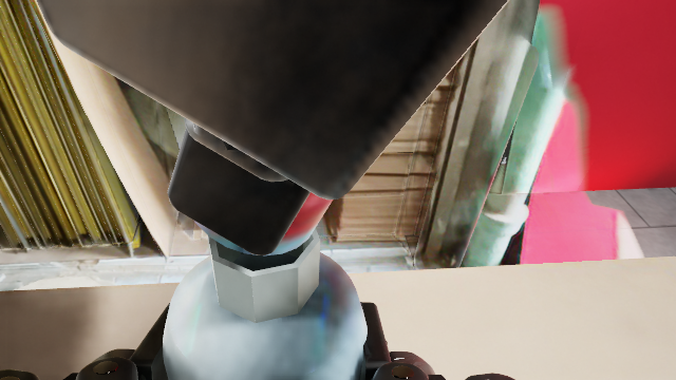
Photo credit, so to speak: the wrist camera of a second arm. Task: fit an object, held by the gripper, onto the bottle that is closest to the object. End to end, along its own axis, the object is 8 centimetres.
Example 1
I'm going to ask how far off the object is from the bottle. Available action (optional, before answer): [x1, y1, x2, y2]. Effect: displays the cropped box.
[120, 100, 340, 320]
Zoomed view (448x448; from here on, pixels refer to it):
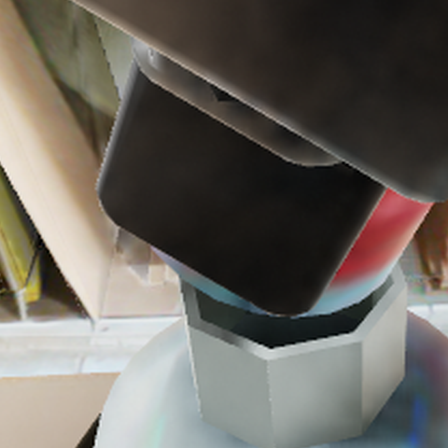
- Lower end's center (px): (273, 199)
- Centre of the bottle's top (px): (290, 272)
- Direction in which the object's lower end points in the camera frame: [-0.41, 0.64, 0.65]
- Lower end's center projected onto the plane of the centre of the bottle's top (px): (277, 252)
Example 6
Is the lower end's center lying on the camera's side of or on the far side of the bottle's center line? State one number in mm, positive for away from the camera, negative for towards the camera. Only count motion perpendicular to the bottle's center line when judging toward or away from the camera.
3.5
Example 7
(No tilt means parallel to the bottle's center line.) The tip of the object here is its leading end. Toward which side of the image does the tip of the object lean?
Left
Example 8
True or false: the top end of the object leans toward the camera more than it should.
True
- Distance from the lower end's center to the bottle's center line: 3.7 mm
